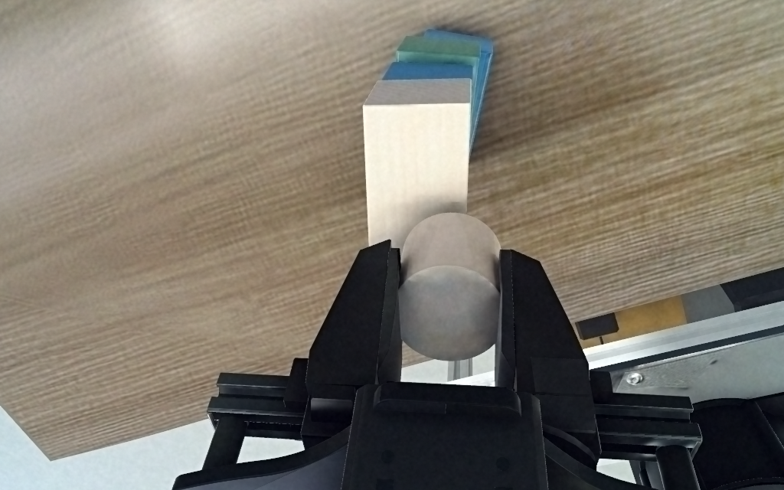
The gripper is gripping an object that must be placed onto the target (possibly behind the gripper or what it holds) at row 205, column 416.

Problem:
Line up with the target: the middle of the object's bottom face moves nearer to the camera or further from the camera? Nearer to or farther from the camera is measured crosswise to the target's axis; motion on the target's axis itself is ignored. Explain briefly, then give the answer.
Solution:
Leading end at (451, 256), target at (416, 205)
Gap along the axis ≈ 6.9 mm
Pushed straight on, it lands at (452, 245)
Its miss has a component of 35.6 px further from the camera
Scale that way ≈ 3.02 px/mm
Offset = 35.6 / 3.02 = 11.8 mm
So: nearer
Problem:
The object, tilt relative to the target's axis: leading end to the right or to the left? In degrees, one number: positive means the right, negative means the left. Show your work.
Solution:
Leading end at (451, 256)
30 mm back along its center line: (448, 316)
If it were straight, that would be at (448, 316)
The difference has a component of 0.6 px to the left
At about 4.07 px/mm, that's 0.6 / 4.07 = 0.1 mm
Its tail end leans asin(0.1 / 30) = 0° that way
So: 0
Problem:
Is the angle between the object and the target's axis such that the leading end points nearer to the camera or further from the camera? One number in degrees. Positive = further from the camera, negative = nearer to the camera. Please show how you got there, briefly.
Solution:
If it were straight, the object would be seen about 29° from end-on
It's seen about 29° from end-on
Its tail end leans 29 - 29 = 0°
So: 0
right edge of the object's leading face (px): (501, 262)
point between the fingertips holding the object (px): (449, 279)
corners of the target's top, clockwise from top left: (361, 102), (471, 103), (463, 294), (369, 290)
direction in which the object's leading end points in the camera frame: [0.12, -0.47, 0.87]
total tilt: 0 deg
